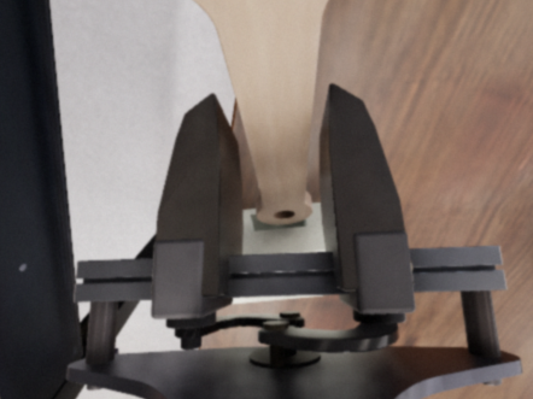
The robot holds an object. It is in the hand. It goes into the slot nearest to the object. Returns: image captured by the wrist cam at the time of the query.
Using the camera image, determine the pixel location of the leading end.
[284, 217]
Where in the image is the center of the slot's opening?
[278, 220]
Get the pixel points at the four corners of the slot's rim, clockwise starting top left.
[250, 214], [304, 209], [307, 226], [250, 231]
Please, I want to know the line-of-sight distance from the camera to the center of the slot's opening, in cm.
14.6 cm
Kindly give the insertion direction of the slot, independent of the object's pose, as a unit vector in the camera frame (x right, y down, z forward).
[0.06, 0.55, 0.83]
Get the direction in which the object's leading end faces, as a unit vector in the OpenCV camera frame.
[0.05, 0.34, 0.94]
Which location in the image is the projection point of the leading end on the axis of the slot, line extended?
[277, 214]
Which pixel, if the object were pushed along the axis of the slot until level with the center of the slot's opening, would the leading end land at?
[285, 223]
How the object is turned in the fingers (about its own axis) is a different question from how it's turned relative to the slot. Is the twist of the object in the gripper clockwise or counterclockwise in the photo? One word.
counterclockwise
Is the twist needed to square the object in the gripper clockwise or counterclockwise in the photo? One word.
clockwise
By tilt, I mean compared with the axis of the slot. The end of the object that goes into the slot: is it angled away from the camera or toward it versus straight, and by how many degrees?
Away from the camera, 13°
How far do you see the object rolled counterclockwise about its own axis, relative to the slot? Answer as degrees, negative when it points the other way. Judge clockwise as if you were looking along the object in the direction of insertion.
0
